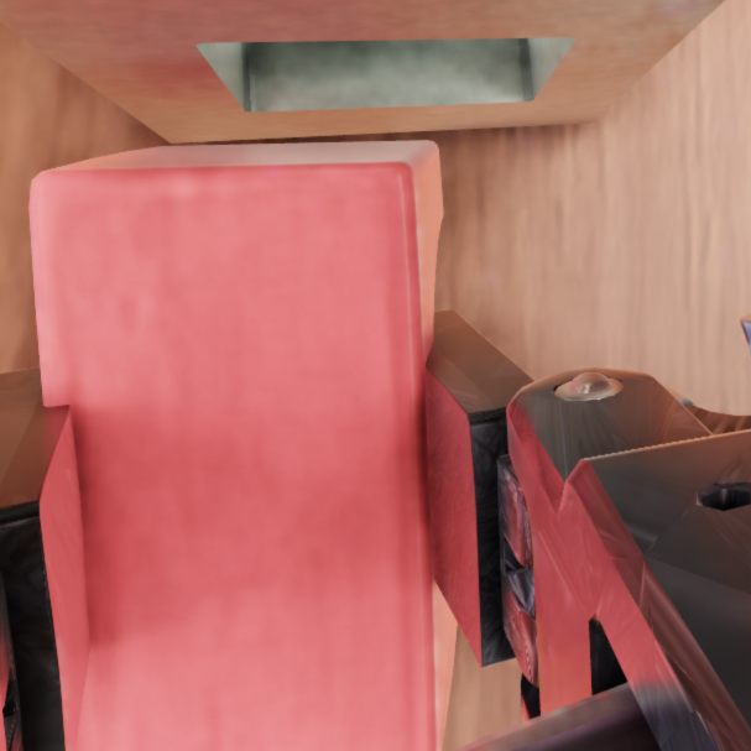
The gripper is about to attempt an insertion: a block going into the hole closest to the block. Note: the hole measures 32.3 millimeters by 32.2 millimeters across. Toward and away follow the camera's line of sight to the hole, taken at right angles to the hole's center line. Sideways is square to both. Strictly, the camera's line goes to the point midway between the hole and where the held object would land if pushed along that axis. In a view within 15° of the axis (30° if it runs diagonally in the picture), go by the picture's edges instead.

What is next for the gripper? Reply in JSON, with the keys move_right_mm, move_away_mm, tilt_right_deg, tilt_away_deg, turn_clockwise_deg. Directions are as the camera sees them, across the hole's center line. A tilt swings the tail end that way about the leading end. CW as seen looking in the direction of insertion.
{"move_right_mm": 12.1, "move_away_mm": 1.9, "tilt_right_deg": 1, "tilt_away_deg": -13, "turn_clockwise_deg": 8}

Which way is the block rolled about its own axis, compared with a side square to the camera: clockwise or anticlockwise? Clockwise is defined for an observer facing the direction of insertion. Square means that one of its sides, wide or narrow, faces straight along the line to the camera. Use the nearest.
anticlockwise

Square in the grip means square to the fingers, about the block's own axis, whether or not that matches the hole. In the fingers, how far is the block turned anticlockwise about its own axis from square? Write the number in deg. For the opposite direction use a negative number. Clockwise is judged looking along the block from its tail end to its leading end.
+17

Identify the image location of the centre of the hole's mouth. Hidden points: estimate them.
(397, 78)

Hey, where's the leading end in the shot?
(270, 150)

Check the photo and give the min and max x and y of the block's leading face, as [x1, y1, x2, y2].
[17, 137, 442, 169]

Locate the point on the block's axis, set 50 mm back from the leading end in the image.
(297, 637)

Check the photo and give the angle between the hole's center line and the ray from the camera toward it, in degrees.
78°

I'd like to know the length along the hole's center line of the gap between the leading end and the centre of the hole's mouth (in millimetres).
7.4 mm

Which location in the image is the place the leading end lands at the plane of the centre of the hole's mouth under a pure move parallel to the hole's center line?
(266, 76)

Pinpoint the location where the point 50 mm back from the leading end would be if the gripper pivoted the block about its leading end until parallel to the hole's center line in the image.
(299, 685)
